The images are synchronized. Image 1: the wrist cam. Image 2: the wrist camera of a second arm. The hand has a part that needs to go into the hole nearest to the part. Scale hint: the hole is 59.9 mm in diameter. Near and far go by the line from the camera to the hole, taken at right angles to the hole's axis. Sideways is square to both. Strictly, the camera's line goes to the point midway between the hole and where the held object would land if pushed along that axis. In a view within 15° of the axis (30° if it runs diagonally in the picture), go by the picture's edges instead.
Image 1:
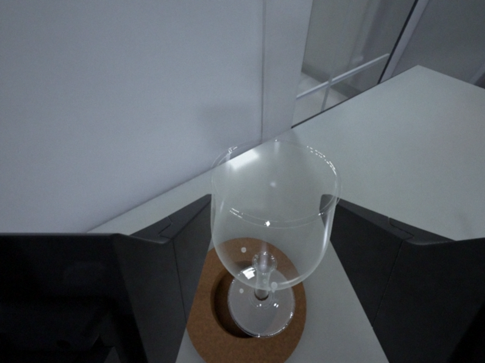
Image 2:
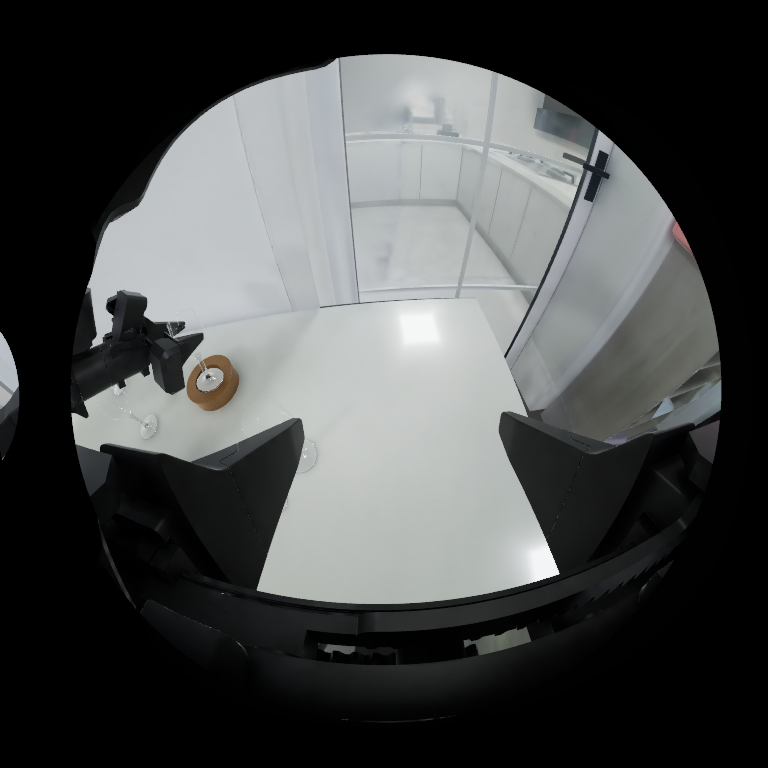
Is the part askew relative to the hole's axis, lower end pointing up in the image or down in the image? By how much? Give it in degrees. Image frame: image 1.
10.8° down
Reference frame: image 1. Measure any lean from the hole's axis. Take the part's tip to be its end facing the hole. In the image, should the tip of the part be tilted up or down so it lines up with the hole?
up
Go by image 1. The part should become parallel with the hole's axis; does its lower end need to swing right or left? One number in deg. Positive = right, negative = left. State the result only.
1.9
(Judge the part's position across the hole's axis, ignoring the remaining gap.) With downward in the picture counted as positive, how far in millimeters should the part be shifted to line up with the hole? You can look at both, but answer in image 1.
-2.0 mm
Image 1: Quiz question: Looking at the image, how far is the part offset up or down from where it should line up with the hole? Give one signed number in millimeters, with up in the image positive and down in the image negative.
-2.0 mm
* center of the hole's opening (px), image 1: (244, 295)
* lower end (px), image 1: (261, 297)
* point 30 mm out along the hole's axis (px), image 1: (242, 290)
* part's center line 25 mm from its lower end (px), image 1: (262, 286)
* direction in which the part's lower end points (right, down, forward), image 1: [0.03, 0.73, 0.69]
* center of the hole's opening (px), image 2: (208, 377)
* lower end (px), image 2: (210, 380)
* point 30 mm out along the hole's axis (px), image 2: (199, 368)
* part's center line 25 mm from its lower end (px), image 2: (205, 370)
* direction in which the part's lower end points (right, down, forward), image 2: [-0.10, 0.63, 0.77]
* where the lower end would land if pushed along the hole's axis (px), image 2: (211, 381)
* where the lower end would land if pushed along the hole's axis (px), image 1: (260, 298)
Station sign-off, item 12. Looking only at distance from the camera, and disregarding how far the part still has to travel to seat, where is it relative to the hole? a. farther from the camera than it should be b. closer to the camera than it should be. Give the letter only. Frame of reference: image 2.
b
